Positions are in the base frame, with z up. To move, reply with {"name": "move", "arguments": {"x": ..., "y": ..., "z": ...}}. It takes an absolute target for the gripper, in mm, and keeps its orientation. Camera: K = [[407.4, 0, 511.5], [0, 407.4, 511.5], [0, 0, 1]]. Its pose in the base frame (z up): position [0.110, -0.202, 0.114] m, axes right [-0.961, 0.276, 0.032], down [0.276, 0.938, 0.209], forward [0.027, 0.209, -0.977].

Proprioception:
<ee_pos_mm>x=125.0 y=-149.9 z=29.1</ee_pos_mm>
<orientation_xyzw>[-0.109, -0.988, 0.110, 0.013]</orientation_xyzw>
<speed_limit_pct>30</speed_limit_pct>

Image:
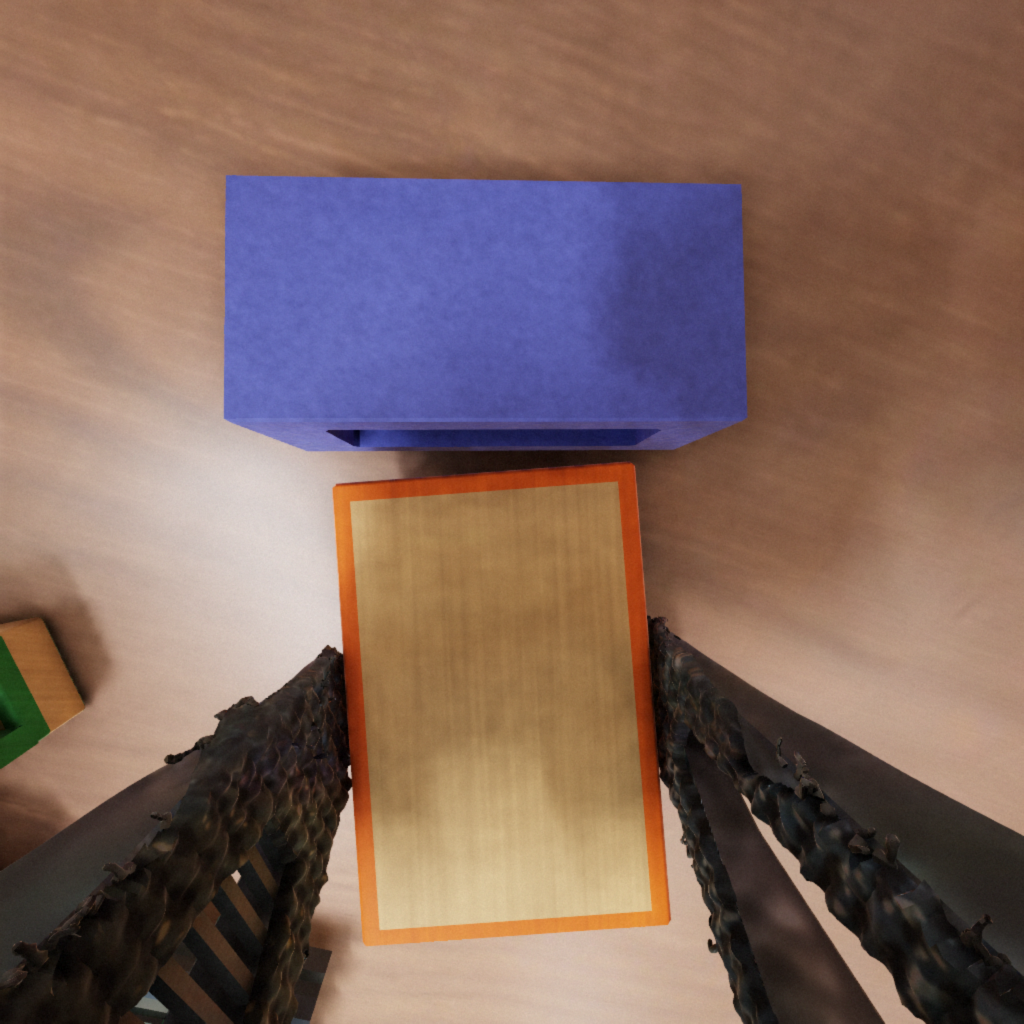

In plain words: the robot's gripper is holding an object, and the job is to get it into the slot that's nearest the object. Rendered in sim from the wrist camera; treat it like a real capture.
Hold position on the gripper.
{"name": "move", "arguments": {"x": 125.0, "y": -149.9, "z": 29.1}}
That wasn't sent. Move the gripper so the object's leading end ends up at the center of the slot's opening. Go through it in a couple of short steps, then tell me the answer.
Now at x=125.0 y=-149.9 z=29.1
Move by x=-4.7 y=-7.4 z=4.0
x: 125.0 - 4.7 = 120.3
y: -149.9 - 7.4 = -157.3
z: 29.1 + 4.0 = 33.1
Answer: {"name": "move", "arguments": {"x": 120.3, "y": -157.3, "z": 33.1}}
